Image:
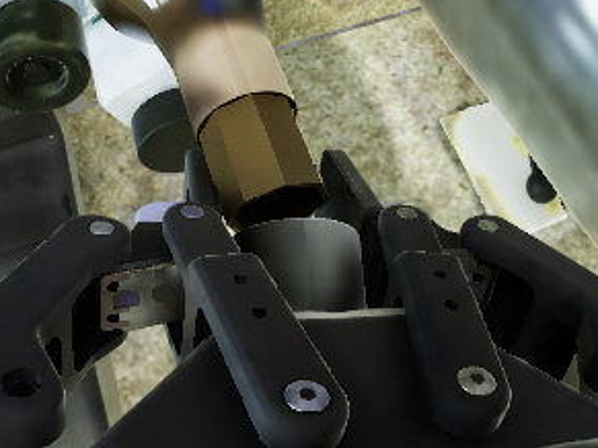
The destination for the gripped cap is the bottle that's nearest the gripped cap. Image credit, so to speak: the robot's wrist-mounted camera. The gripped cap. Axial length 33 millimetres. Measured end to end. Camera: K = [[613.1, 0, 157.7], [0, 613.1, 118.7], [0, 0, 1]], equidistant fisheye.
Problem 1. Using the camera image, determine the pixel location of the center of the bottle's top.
(279, 211)
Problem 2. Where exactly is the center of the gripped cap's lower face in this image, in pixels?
(291, 240)
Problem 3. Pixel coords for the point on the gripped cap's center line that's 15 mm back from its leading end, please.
(295, 304)
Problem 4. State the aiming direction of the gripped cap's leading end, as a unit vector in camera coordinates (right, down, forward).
[0.02, -0.86, 0.52]
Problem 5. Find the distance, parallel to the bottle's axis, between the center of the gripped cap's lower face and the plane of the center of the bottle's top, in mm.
7.8 mm
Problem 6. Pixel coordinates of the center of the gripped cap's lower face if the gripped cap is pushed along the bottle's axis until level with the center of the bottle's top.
(281, 211)
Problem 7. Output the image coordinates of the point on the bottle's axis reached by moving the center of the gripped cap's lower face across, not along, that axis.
(289, 241)
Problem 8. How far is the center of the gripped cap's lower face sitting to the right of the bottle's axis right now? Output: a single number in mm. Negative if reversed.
+0.5
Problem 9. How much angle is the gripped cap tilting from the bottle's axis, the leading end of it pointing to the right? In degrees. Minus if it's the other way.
+14.5
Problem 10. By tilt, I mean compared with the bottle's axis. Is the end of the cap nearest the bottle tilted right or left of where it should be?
right
